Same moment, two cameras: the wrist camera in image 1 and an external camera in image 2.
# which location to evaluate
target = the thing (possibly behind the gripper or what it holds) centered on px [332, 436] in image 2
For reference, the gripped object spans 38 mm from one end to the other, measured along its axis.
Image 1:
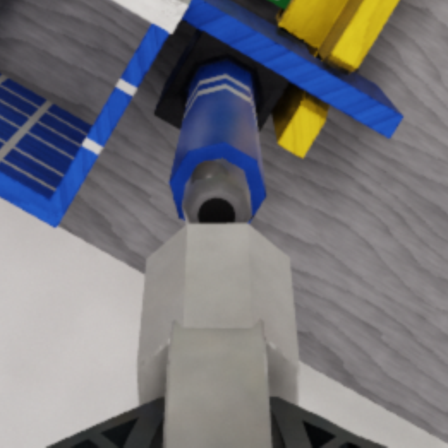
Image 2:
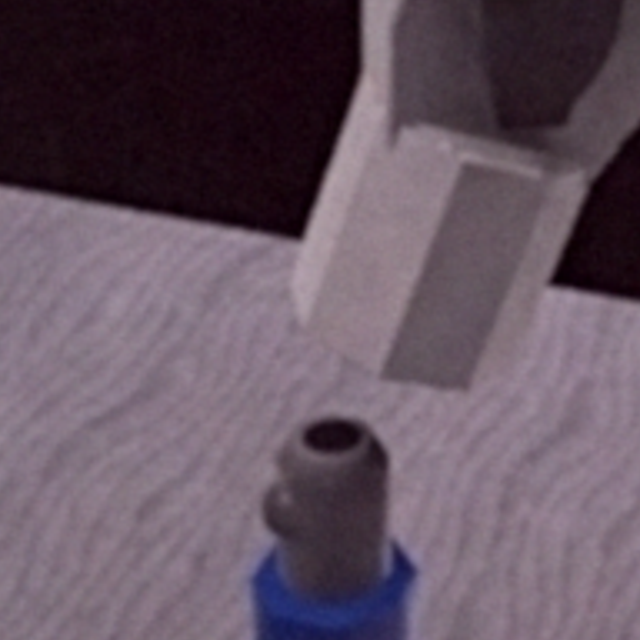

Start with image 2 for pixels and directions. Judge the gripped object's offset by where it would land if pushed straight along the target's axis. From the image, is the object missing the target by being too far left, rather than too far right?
No
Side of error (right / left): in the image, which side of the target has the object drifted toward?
Right
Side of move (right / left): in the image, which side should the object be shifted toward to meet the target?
Left
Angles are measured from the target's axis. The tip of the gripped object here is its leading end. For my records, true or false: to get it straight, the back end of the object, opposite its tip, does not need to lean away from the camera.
True
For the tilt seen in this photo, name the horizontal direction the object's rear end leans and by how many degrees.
Right, 19°
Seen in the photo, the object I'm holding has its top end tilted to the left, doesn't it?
No
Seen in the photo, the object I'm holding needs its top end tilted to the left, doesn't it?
Yes
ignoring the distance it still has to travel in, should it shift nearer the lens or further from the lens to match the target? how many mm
nearer the lens, 1.1 mm
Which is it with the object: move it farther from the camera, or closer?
Move it closer to the camera, 1.1 mm.
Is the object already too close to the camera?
No
